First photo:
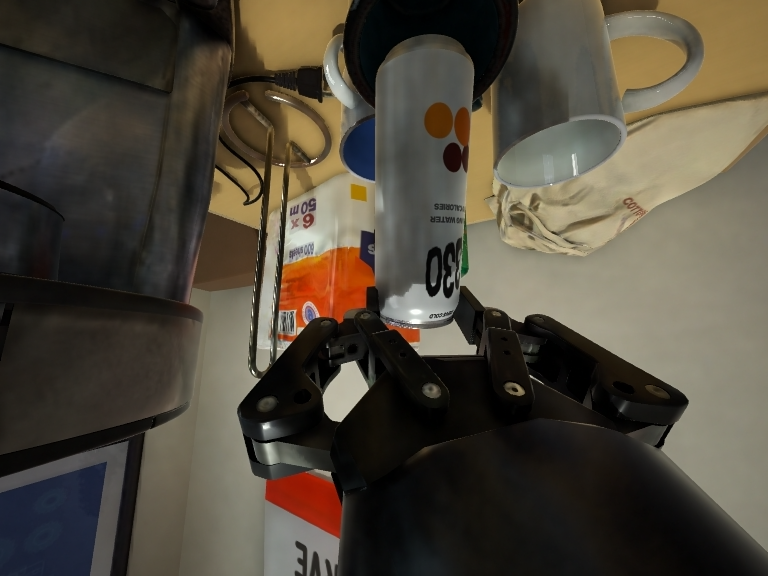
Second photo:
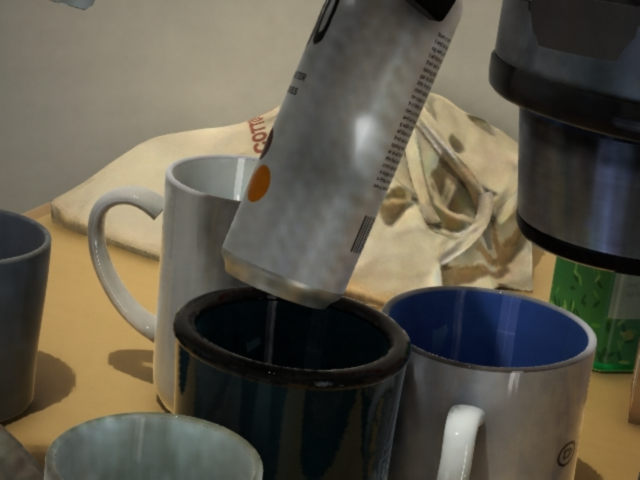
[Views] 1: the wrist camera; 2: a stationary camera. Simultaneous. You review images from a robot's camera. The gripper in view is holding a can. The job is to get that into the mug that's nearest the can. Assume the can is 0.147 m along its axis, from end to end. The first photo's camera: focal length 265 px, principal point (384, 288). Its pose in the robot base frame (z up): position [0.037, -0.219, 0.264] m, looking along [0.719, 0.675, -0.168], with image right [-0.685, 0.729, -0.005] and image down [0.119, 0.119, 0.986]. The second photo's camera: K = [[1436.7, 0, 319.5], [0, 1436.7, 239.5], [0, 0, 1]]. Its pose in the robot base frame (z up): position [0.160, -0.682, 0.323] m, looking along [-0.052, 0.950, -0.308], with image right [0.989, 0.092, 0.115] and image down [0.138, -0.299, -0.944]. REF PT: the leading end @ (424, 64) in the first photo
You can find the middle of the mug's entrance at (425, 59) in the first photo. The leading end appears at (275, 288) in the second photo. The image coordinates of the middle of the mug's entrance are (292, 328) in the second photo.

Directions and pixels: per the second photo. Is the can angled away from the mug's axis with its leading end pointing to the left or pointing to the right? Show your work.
Leading end at (275, 288)
50 mm back along its center line: (318, 178)
If it were straight, that would be at (288, 174)
The difference has a component of 31.0 px to the right
At about 2.42 px/mm, that's 31.0 / 2.42 = 12.8 mm
Its tail end leans asin(12.8 / 50) = 15° that way, so its leading end points to the left
Final answer: Left

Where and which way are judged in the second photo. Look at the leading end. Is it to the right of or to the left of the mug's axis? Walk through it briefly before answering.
Leading end at (275, 288), mug at (292, 328)
Gap along the axis ≈ 21.4 mm
Pushed straight in, it lands at (269, 336)
Its miss has a component of 21.5 px to the left
Scale that way ≈ 2.34 px/mm
Offset = 21.5 / 2.34 = 9.2 mm
Final answer: Left

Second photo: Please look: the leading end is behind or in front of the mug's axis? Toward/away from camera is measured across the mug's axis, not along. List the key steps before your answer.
The second photo: leading end at (275, 288), mug at (292, 328)
The first photo: leading end at (424, 64), mug at (425, 59)
Let g be the gap along the axis, d the offset away from the second photo's camera, and s the offset to the right in the second photo
s ≈ -9.2 mm
In the second photo it looks 15.4 mm out along the axis: 0.93 g + 0.37 d = 15.4
In the first photo it looks -0.9 mm across the axis (right is positive): 0.65 d - 0.76 s = -0.9
Solving: g = 21.4 mm, d = -12.1 mm
Final answer: In front

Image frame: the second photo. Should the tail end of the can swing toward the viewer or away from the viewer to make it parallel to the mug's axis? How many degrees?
13 deg toward
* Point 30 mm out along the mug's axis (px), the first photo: (426, 100)
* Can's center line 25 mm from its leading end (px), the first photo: (423, 113)
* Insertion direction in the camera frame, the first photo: [0.01, -0.99, 0.17]
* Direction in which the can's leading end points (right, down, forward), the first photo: [0.00, -0.98, -0.17]
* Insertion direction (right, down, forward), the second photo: [-0.12, 0.94, 0.31]
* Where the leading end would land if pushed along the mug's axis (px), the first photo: (423, 32)

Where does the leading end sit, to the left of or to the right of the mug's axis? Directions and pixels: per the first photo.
Left
